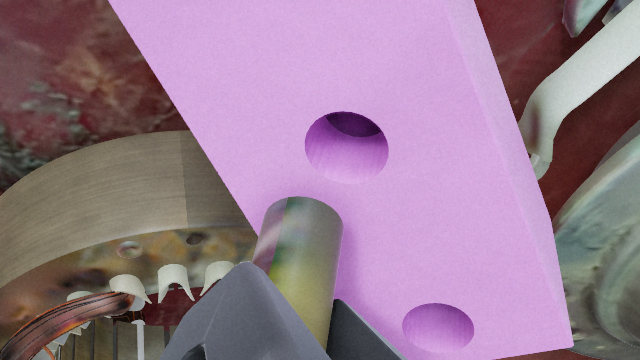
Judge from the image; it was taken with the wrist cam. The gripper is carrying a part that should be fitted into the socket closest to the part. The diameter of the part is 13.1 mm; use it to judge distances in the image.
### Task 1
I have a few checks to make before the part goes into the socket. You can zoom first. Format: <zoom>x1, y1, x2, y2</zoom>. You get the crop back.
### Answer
<zoom>190, 30, 520, 360</zoom>
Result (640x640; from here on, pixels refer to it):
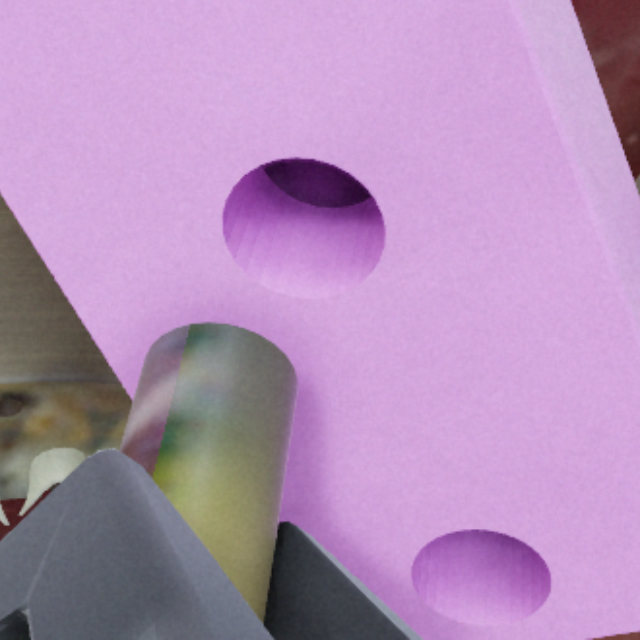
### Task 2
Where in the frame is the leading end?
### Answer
[221, 376]
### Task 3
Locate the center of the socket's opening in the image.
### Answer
[302, 230]
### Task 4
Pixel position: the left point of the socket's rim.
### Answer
[223, 206]
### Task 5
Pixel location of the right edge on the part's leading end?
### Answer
[297, 394]
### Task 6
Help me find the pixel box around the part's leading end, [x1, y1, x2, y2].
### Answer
[144, 321, 298, 427]
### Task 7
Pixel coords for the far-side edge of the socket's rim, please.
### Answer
[282, 294]
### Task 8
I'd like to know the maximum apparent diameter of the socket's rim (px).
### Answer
164
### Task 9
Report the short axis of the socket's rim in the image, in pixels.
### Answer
138
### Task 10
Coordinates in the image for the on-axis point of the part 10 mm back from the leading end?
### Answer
[201, 470]
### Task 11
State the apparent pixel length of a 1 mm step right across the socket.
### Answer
11.4
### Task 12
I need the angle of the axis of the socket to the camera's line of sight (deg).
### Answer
33
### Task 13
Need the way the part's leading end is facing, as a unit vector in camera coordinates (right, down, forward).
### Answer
[0.14, -0.69, 0.71]
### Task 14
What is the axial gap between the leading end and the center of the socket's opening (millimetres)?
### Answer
12.0
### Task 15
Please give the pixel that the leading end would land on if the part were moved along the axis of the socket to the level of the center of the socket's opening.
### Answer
[247, 295]
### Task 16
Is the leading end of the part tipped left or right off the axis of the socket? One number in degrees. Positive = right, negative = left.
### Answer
-4
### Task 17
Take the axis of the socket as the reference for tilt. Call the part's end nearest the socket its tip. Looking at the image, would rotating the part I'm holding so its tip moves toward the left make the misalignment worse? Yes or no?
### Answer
Yes
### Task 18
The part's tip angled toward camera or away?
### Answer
toward
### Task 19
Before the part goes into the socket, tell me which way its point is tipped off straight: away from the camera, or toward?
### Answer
Toward
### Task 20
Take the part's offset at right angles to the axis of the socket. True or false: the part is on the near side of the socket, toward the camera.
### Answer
False
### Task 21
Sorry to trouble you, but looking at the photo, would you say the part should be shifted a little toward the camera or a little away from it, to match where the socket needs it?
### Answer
toward
